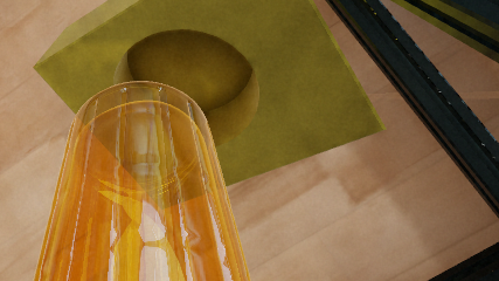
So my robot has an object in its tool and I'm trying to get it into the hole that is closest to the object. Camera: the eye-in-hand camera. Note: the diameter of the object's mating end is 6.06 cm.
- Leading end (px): (140, 135)
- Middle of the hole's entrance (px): (184, 95)
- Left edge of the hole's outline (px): (113, 79)
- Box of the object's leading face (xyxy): [72, 79, 206, 183]
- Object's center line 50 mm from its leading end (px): (142, 243)
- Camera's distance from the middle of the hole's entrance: 16.0 cm
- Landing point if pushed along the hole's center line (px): (142, 125)
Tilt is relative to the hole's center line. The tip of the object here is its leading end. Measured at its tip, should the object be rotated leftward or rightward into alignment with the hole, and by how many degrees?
Rightward, 11°
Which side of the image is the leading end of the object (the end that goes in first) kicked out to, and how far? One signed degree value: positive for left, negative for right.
11°
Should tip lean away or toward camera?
toward
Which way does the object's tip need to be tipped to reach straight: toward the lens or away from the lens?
Toward the lens, by 3°.
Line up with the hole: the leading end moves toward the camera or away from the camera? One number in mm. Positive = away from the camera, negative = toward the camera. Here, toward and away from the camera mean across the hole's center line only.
-21.6
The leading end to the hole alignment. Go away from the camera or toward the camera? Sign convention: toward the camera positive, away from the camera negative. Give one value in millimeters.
21.6
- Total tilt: 12 degrees
